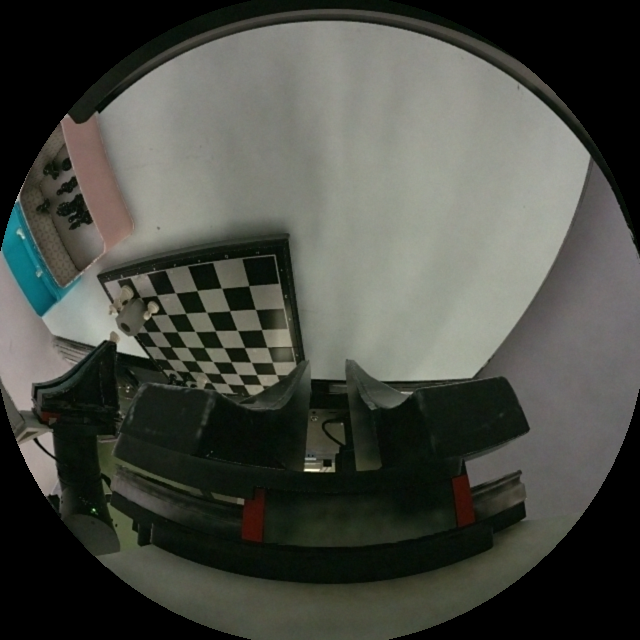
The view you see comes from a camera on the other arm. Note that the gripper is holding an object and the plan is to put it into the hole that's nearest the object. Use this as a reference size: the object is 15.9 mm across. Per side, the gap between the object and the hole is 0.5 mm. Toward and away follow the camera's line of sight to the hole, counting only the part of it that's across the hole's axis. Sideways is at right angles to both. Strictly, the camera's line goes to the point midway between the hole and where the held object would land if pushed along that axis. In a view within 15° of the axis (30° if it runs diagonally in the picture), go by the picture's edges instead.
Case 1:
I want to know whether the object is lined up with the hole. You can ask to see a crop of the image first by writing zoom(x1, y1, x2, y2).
zoom(70, 270, 170, 370)
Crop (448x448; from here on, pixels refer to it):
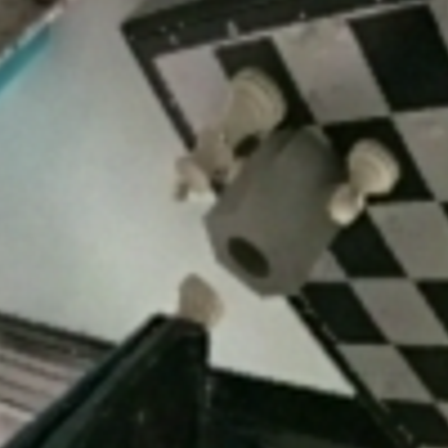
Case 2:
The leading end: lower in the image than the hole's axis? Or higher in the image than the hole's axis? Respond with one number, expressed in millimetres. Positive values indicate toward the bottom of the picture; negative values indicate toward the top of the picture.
-3.9
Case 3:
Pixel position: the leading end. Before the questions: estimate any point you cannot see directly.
(206, 295)
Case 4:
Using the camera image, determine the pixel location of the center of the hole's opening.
(248, 257)
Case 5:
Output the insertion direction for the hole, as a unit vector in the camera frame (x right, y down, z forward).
[0.00, -0.67, 0.74]
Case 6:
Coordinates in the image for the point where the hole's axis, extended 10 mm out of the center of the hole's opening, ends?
(231, 282)
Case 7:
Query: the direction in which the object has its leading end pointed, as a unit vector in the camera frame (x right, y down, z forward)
[0.12, -0.63, 0.77]
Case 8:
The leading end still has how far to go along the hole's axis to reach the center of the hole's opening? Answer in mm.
18.1 mm
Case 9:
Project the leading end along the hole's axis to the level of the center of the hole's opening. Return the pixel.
(238, 249)
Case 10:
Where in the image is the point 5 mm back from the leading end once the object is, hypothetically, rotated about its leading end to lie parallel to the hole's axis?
(197, 308)
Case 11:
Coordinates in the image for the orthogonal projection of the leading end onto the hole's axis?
(216, 303)
